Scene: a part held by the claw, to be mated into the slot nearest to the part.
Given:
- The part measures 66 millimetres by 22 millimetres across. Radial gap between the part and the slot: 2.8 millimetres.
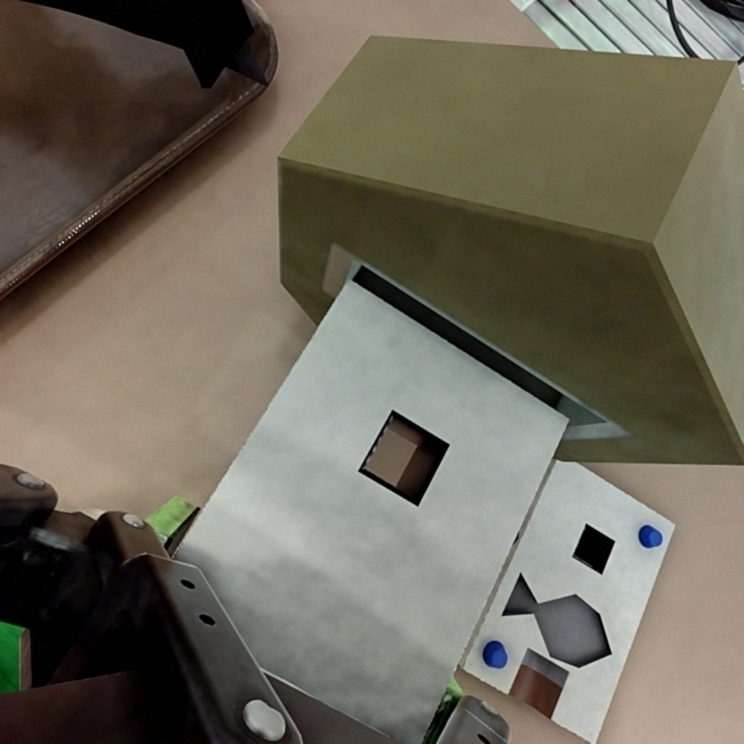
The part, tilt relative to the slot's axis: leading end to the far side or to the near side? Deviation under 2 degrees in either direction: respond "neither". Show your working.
If it were straight, the part would be seen about 70° from end-on
It's seen about 71° from end-on
Its back end leans 71 - 70 = 1° to the far side, so its leading end points to the near side
Final answer: neither
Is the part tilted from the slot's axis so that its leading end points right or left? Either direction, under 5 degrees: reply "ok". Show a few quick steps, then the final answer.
Leading end at (446, 358)
50 mm back along its center line: (354, 528)
If it were straight, that would be at (352, 527)
The difference has a component of 2.1 px right
At about 4.12 px/mm, that's 2.1 / 4.12 = 0.5 mm
Its back end leans asin(0.5 / 50) = 1° that way, so its leading end points left
Final answer: ok
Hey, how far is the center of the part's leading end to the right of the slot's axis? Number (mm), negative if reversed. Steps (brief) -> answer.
Leading end at (446, 358), slot at (461, 355)
Gap along the axis ≈ 1.3 mm
Pushed straight in, it lands at (449, 354)
Its miss has a component of 11.3 px left
Scale that way ≈ 3.79 px/mm
Offset = 11.3 / 3.79 = 3.0 mm
Final answer: -3.0
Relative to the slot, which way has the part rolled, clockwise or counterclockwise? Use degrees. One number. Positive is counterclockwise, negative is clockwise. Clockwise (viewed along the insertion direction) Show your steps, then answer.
Across its leading end, its midline runs from (342, 292) to (545, 420)
Matched to the slot, that would run from (342, 293) to (547, 420)
So it's rolled about 2° clockwise
Final answer: -2
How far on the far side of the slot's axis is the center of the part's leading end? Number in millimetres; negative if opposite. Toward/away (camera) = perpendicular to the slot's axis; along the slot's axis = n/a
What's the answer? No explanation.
3.8
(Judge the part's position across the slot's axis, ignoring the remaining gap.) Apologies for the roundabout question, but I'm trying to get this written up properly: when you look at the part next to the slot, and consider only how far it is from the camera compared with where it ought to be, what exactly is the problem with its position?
It's too far from the camera
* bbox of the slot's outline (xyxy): [339, 259, 608, 429]
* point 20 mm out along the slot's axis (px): (425, 420)
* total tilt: 1 degree
